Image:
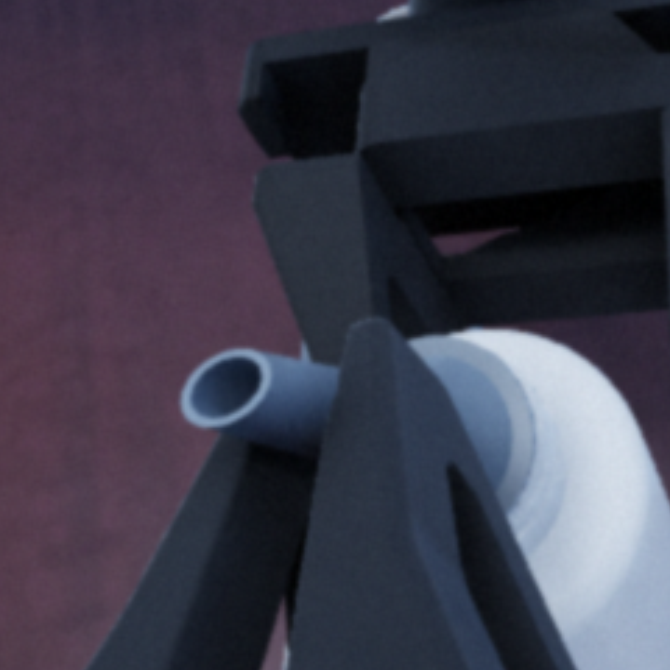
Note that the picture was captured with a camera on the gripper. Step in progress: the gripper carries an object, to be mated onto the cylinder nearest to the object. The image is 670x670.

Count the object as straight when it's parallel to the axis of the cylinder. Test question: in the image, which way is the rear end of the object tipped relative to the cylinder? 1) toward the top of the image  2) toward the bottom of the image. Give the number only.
2
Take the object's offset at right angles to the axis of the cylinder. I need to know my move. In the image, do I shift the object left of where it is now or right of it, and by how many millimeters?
Left of it, 1.8 mm
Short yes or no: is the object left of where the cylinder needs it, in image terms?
No
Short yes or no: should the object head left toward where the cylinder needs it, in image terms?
Yes
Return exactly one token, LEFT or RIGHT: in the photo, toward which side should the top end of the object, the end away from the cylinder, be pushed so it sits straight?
RIGHT
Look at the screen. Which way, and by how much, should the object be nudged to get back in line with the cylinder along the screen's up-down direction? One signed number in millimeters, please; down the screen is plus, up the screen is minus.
-3.2 mm
